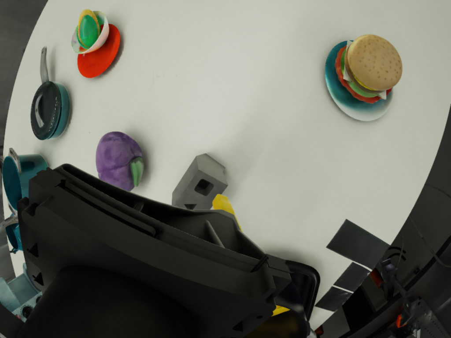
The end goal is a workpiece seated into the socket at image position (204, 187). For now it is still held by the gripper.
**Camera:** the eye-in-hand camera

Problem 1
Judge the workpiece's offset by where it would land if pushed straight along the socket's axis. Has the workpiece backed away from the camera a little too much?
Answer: Yes

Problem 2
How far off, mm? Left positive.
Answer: -11.5 mm

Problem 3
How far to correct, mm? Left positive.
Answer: 11.5 mm

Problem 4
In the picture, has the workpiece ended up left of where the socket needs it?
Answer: No
